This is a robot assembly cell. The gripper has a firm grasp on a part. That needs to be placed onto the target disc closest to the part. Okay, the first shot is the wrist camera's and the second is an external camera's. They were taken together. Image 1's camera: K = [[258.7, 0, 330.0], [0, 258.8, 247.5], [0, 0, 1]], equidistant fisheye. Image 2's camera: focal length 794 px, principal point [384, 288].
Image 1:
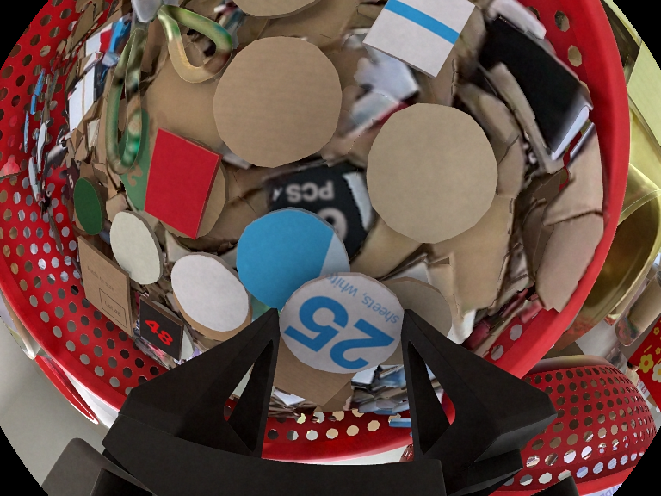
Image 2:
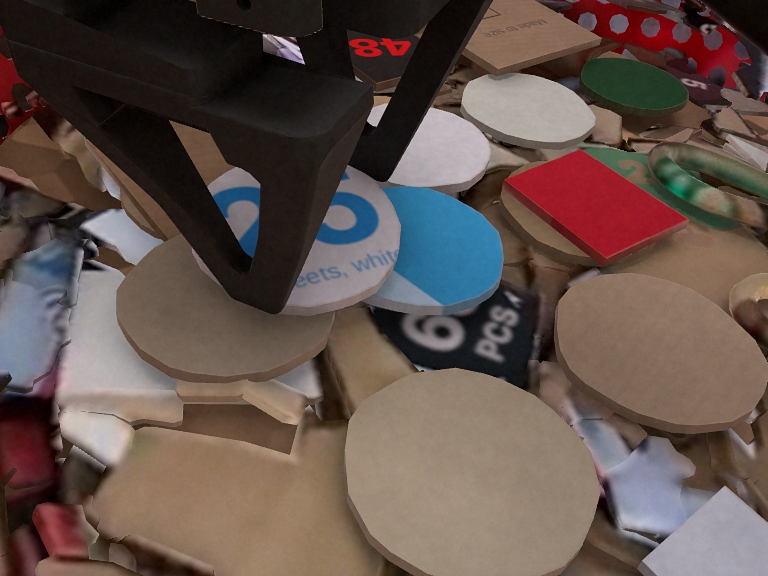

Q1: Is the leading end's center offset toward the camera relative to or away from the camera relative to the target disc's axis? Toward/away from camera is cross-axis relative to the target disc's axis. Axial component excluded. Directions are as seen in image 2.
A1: away
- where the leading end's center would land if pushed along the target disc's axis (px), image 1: [342, 321]

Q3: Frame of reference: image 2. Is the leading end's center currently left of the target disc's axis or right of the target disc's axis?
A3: right

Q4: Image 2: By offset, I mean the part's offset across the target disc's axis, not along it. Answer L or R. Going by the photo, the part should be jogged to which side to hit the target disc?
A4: L
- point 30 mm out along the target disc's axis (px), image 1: [403, 377]
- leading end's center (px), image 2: [299, 232]
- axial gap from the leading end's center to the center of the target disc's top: 4 mm
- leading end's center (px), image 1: [341, 326]
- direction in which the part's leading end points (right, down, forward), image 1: [0.03, -0.32, 0.95]
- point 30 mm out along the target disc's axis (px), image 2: [226, 200]

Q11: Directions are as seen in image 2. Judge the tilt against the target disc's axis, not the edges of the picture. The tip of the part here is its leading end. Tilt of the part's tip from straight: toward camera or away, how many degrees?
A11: Away, 7°

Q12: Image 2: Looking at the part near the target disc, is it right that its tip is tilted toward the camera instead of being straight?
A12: No

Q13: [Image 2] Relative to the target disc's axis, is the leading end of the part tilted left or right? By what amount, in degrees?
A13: left, 2 degrees

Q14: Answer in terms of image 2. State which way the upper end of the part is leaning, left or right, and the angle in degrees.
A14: Right, 2 degrees
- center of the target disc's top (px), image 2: [229, 294]
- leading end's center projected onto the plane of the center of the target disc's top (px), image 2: [298, 243]
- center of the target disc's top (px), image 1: [397, 329]

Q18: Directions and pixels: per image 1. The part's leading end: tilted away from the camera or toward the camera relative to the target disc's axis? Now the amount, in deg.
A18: away, 5 degrees

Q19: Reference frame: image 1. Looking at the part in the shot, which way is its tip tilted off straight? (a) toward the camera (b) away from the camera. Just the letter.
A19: b

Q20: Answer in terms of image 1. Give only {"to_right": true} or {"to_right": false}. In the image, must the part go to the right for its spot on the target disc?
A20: {"to_right": true}

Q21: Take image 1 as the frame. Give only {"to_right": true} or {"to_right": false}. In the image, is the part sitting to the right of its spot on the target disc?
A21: {"to_right": false}
